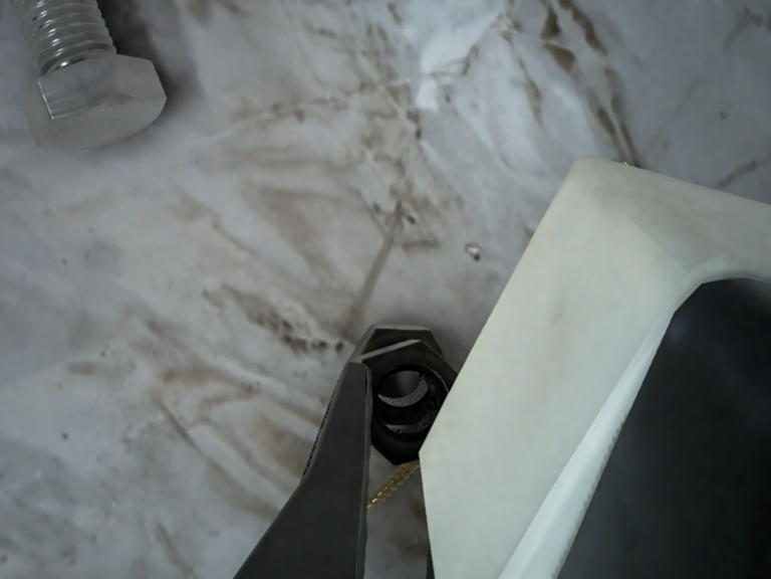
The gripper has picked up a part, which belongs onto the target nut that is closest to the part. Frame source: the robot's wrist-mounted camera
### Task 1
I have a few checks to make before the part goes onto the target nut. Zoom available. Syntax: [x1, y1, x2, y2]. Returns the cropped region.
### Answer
[260, 270, 510, 520]
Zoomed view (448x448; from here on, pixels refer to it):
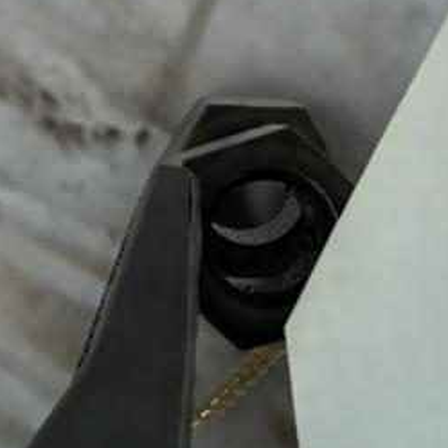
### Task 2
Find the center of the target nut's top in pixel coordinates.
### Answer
(253, 193)
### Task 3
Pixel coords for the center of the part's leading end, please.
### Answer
(249, 228)
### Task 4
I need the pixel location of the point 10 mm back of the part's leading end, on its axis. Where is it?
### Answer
(265, 237)
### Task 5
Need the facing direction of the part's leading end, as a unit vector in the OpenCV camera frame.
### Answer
[-0.15, 0.04, 0.99]
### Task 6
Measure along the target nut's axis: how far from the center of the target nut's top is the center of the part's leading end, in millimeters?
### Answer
Unclear from nearly end-on: probably 1 to 19 mm. A side view would help.
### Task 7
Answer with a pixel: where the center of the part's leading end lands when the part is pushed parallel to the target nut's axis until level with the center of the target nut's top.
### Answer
(236, 212)
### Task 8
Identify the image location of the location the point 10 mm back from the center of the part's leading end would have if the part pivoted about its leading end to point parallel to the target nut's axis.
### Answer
(262, 245)
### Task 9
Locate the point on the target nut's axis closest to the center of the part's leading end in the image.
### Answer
(267, 208)
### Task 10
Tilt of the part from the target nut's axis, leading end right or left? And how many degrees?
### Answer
2° left
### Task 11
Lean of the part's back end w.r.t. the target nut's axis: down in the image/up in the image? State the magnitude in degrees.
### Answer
5° up
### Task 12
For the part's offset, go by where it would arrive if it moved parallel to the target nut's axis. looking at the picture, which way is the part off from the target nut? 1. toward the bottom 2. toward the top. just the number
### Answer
1
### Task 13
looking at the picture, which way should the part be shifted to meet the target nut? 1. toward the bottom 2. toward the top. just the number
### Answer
2
